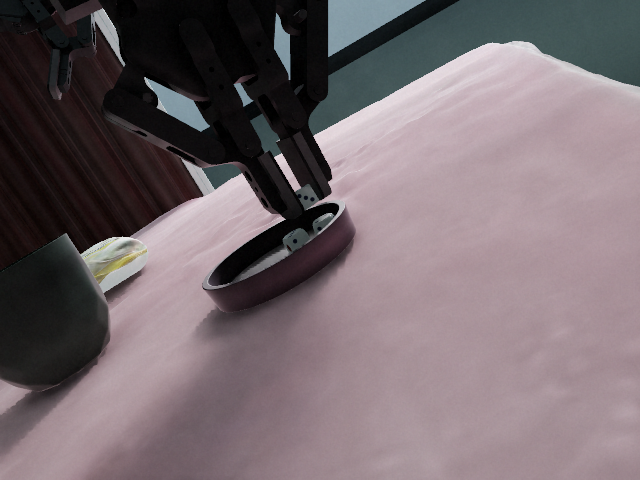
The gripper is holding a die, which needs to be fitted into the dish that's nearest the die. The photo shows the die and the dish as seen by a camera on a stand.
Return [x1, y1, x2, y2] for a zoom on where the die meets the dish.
[180, 0, 500, 320]
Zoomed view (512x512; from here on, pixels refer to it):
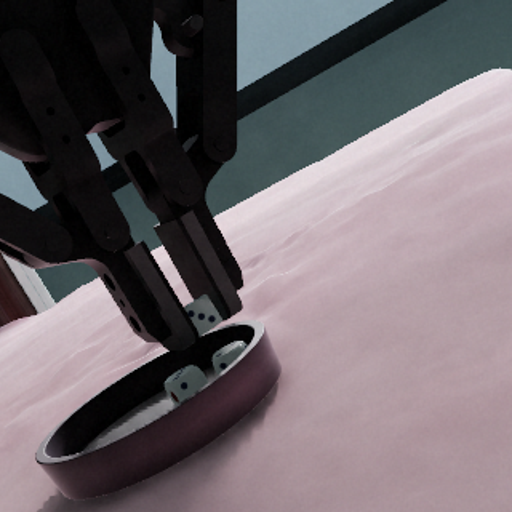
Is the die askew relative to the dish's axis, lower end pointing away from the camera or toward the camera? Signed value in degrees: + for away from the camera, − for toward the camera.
-7
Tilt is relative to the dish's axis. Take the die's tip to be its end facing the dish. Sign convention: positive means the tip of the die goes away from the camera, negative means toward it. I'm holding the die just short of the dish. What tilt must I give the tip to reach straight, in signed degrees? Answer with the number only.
7
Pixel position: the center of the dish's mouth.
(148, 387)
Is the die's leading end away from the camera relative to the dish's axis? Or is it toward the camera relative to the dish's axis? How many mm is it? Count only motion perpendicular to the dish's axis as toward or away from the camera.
Can't tell exactly from this view: probably between 8 mm away and 19 mm away. A closer look or another angle would help.
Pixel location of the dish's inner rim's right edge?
(252, 327)
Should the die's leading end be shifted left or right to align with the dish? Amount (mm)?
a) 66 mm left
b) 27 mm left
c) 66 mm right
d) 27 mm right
b
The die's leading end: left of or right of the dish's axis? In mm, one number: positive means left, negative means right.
-27
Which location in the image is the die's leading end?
(209, 329)
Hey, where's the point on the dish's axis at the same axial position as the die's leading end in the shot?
(142, 378)
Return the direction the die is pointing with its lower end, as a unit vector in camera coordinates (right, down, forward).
[0.54, 0.83, 0.13]
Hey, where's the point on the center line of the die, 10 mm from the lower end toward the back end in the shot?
(193, 303)
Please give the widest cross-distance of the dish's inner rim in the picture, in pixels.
242 px
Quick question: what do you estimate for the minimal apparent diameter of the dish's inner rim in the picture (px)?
51 px
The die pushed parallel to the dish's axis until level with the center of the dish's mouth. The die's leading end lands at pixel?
(214, 338)
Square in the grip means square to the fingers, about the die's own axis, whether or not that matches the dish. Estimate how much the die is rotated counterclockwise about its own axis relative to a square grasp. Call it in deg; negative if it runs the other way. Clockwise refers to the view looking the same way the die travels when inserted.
-20
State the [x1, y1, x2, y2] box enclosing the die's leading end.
[195, 319, 223, 339]
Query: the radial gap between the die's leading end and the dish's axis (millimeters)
31 mm
